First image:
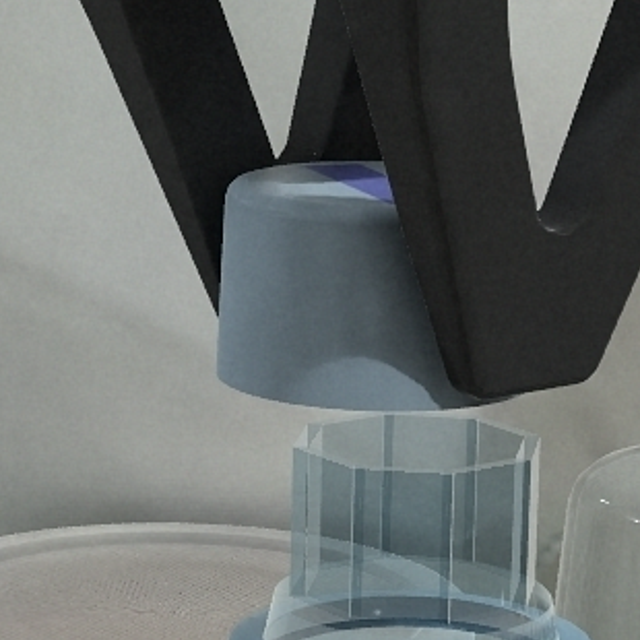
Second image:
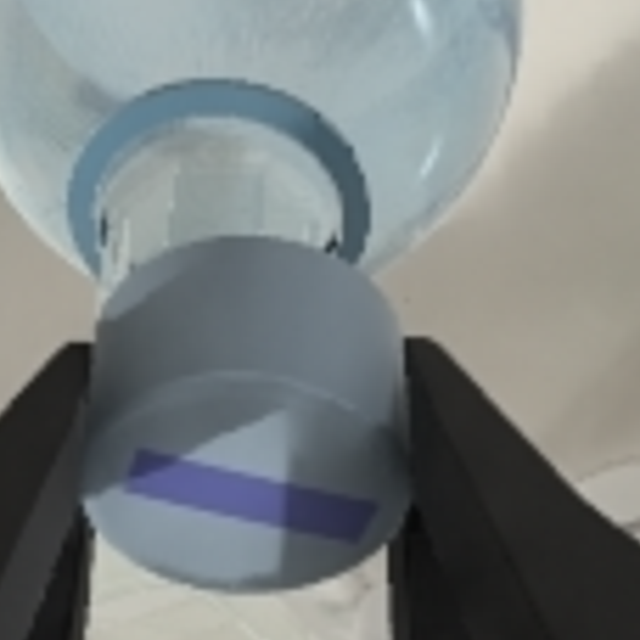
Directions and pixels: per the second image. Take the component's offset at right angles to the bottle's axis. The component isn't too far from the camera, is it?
No, it isn't.

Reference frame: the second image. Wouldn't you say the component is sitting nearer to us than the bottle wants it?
Yes

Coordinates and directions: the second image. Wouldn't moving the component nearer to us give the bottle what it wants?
No

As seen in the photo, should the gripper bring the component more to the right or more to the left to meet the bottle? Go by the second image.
It should bring it more to the left.

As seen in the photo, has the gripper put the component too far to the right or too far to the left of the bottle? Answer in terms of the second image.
It has put it too far to the right.
